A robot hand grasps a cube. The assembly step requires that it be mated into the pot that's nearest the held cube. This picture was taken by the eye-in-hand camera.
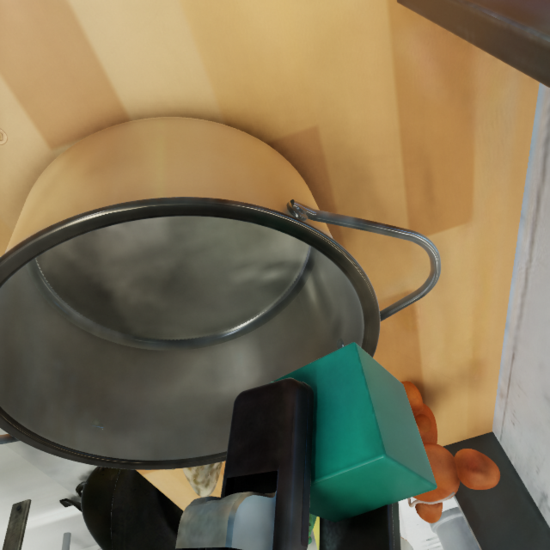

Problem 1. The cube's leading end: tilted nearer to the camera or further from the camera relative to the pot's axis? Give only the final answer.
nearer

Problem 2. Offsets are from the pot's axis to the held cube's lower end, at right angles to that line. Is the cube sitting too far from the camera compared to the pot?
No

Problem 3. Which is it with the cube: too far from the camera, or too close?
Too close to the camera, 12.3 mm.

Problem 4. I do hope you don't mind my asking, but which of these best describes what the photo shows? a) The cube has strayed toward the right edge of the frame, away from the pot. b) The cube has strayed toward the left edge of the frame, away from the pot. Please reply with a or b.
a

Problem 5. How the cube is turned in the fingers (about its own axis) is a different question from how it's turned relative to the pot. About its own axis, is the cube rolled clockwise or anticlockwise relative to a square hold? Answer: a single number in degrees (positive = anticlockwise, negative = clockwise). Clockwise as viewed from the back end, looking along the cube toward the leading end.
-7

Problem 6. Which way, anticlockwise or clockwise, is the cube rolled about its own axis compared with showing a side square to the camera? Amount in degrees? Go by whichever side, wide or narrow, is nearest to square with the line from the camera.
anticlockwise, 25 deg

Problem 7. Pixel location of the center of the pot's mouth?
(186, 371)

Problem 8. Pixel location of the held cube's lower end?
(332, 385)

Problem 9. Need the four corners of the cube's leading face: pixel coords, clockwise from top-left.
(258, 387), (354, 340), (403, 383), (315, 421)

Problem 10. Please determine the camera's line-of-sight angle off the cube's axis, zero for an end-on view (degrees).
61 deg

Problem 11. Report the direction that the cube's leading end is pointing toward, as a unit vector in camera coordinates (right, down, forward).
[-0.11, -0.72, 0.69]

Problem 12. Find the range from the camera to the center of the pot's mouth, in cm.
16.0 cm

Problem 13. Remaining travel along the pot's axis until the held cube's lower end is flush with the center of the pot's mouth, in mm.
23.8 mm

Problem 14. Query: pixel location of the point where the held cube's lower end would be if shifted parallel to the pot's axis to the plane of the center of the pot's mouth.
(312, 321)
